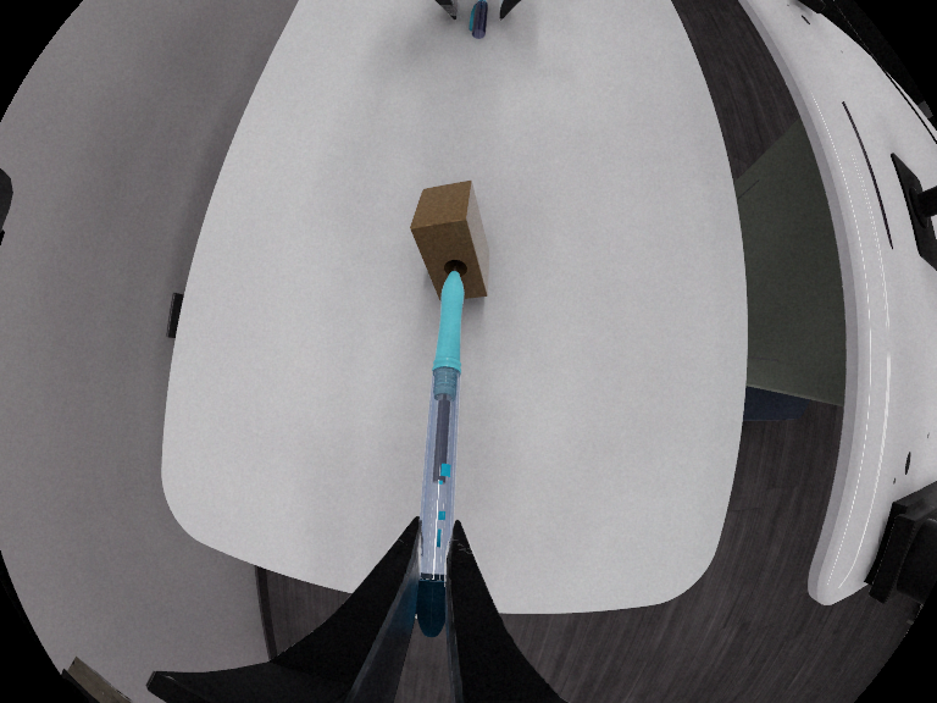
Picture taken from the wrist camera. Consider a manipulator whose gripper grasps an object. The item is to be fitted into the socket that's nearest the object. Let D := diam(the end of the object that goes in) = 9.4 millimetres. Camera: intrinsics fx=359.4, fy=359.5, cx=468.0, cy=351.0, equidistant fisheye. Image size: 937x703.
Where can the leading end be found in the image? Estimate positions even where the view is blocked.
(455, 266)

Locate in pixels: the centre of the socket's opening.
(455, 268)

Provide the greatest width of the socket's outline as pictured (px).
23

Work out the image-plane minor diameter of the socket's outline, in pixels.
17

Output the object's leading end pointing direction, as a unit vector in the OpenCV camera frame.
[0.03, -0.83, 0.55]

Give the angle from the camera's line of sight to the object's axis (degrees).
43

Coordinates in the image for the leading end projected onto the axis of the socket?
(453, 282)

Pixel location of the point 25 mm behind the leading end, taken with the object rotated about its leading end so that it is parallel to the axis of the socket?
(449, 307)

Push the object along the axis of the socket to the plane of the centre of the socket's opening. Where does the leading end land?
(457, 253)

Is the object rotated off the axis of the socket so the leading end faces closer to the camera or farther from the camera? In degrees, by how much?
1° closer

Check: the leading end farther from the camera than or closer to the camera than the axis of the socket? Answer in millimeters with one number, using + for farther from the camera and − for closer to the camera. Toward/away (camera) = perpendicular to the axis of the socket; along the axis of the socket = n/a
-9.7

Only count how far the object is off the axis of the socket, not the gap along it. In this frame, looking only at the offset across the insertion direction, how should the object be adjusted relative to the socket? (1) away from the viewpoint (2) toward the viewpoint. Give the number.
1

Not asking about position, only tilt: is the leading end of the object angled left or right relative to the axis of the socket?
Left
